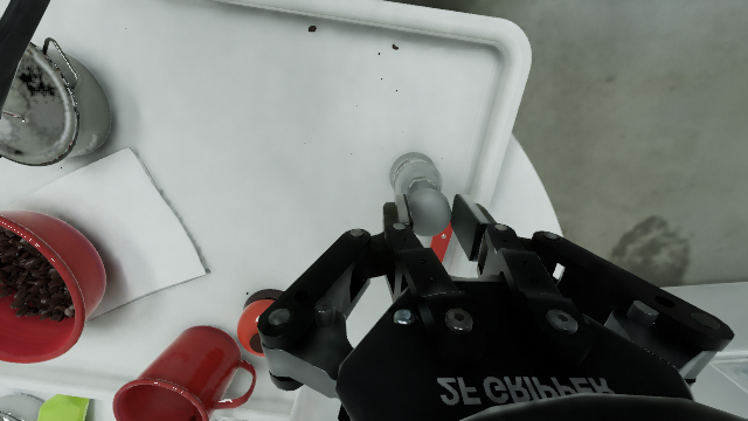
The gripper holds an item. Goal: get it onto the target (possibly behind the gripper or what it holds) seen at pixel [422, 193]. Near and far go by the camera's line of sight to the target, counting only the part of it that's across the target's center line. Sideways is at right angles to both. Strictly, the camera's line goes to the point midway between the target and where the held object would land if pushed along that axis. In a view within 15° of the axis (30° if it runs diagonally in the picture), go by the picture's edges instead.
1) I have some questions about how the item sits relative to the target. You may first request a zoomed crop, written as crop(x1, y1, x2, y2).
crop(360, 160, 480, 280)
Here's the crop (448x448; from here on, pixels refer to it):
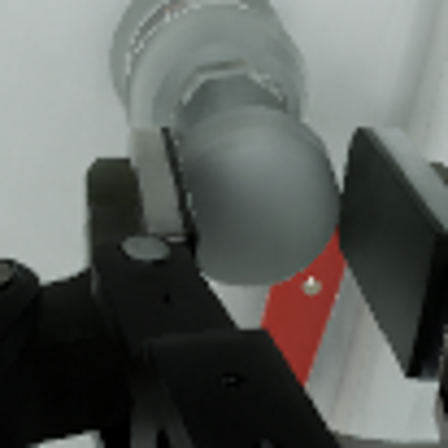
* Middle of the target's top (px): [230, 126]
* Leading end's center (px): [245, 192]
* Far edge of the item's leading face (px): [278, 263]
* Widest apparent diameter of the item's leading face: 181 px
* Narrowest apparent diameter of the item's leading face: 162 px
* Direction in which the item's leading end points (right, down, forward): [-0.02, -0.39, 0.92]
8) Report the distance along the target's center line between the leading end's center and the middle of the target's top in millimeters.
Hard to tell from this far: probably 21 to 43 mm. A closer look would help.
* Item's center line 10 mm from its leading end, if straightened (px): [254, 212]
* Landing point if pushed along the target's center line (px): [223, 142]
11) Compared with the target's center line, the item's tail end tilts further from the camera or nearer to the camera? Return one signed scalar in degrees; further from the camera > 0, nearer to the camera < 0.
+6
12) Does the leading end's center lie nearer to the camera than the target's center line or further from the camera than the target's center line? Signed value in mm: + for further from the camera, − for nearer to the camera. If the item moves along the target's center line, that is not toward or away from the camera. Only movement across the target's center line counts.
+2
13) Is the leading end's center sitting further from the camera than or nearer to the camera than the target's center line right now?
Further
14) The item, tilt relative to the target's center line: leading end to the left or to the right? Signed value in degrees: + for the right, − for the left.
0
